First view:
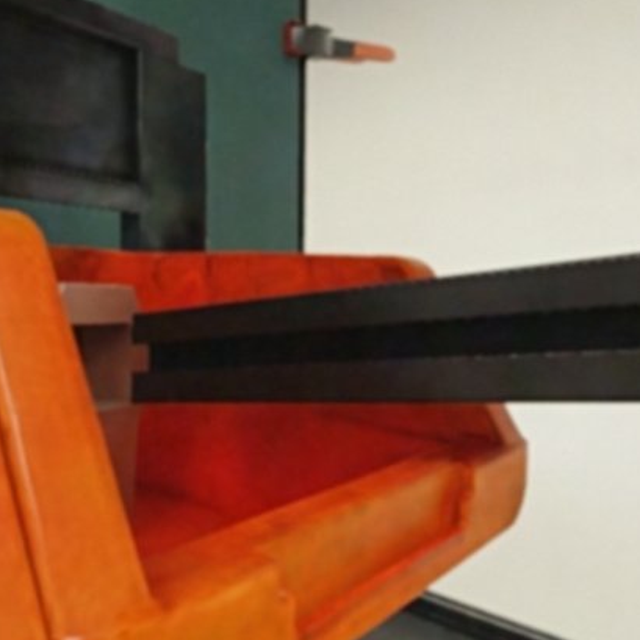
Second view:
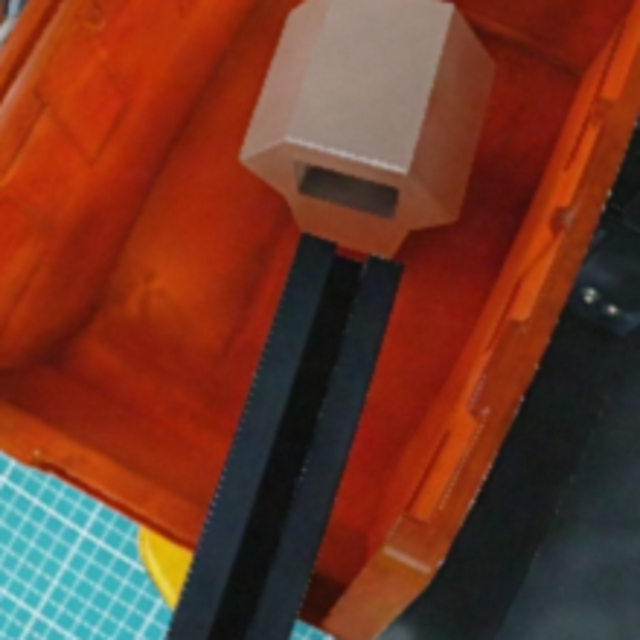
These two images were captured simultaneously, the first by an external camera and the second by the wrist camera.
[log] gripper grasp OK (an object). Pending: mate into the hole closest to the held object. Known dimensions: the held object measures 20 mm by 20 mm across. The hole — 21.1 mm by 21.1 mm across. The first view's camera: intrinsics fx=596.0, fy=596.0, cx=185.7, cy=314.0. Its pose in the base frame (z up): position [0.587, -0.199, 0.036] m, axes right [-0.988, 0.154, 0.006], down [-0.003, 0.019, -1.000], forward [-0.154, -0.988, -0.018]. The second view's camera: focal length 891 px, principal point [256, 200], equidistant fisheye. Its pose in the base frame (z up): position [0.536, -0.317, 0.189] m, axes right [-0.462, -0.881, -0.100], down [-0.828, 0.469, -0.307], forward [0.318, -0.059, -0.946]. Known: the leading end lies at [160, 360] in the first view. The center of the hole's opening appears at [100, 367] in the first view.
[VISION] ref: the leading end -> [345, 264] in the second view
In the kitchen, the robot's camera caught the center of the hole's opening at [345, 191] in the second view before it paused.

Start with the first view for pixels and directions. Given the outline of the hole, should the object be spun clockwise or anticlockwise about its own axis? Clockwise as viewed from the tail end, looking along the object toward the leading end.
Anticlockwise
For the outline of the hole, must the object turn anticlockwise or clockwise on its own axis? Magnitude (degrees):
Anticlockwise, 7 deg
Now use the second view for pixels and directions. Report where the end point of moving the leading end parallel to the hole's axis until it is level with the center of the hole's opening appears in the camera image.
[367, 193]
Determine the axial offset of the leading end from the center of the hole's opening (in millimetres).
14.8 mm
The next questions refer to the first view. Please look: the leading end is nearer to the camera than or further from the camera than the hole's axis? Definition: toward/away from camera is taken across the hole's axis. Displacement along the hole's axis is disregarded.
Further
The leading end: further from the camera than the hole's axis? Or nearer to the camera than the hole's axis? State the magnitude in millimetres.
Further, 4.0 mm
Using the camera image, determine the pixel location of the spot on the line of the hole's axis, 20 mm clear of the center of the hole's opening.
[165, 373]
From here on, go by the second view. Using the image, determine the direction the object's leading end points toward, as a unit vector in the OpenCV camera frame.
[0.31, -0.88, 0.36]
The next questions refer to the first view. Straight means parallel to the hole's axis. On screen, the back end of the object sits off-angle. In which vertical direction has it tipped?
Up
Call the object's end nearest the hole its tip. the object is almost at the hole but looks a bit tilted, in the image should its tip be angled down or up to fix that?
its tip should be angled up.
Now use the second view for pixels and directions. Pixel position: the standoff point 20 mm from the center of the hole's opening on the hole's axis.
[316, 285]
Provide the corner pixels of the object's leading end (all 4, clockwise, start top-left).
[301, 230], [406, 264], [384, 294], [291, 263]
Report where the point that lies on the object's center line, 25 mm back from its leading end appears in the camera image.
[307, 386]
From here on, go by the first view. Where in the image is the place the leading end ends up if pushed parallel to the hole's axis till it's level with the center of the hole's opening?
[113, 357]
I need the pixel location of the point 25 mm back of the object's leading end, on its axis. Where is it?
[253, 355]
